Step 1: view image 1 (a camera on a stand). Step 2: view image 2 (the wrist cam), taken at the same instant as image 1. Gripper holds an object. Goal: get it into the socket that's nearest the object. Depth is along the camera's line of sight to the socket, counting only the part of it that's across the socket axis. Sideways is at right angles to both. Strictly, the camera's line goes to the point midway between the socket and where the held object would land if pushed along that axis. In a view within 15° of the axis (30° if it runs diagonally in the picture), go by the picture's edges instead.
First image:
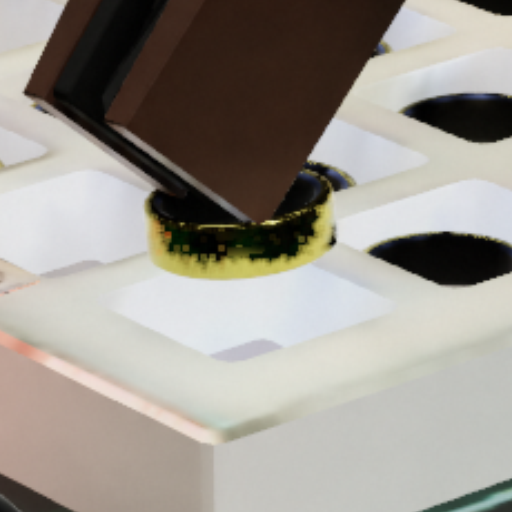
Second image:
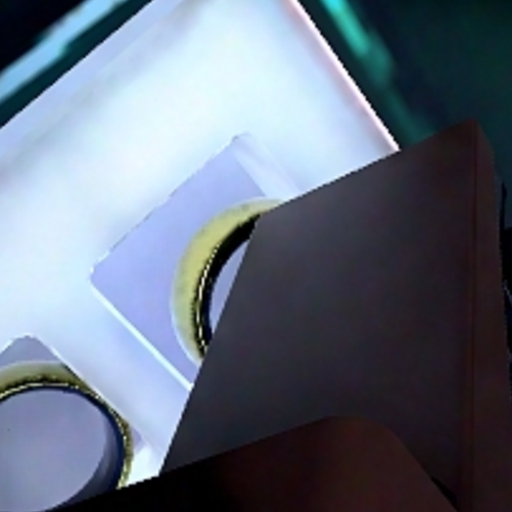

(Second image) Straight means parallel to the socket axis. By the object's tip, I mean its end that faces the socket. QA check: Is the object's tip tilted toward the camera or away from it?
The tip is tilted 5.0° toward the camera.
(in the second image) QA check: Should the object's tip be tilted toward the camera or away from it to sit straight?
The tip should be tilted 5.0° away from the camera.
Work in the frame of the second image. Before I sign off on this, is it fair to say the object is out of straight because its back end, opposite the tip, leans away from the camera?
Yes
